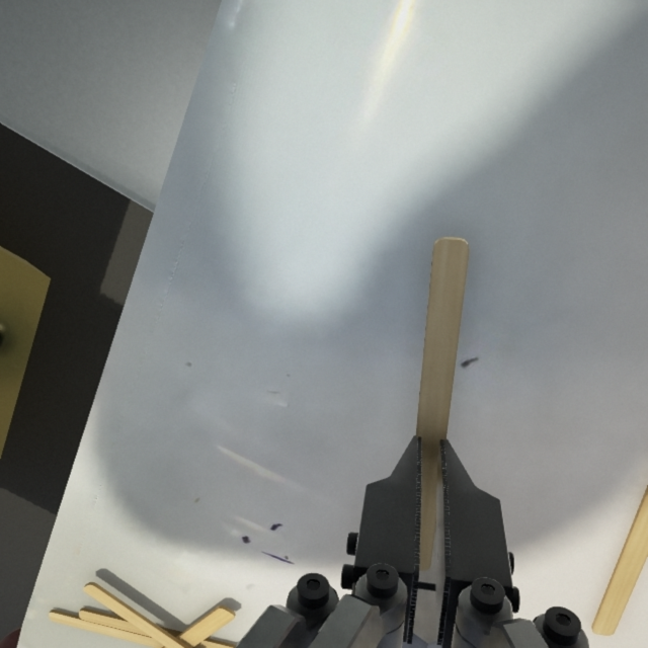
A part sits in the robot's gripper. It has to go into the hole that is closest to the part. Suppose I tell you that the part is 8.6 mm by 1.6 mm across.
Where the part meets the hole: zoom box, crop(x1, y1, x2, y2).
crop(360, 500, 500, 640)
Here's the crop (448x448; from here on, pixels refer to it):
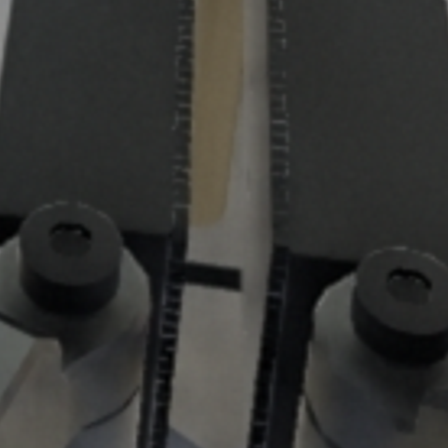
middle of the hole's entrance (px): (222, 277)
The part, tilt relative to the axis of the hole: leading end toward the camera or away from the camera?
toward
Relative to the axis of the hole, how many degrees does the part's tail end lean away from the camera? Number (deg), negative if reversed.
5
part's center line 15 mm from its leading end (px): (191, 110)
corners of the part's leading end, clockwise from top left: (140, 206), (220, 215), (220, 229), (140, 219)
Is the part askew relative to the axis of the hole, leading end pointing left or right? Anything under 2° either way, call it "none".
none
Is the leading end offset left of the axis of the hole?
yes
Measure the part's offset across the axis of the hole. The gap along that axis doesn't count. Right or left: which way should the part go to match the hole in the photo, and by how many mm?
Right, 5.0 mm
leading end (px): (180, 217)
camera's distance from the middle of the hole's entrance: 22.6 cm
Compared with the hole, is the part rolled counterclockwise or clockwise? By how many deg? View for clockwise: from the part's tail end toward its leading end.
2° counterclockwise
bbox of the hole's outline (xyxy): [176, 261, 268, 294]
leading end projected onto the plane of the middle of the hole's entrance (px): (174, 264)
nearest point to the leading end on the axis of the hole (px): (229, 230)
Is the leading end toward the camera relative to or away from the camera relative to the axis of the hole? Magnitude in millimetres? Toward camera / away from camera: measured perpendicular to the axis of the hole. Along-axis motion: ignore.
0.3 mm away
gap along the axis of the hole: 7.7 mm
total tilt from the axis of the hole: 5°
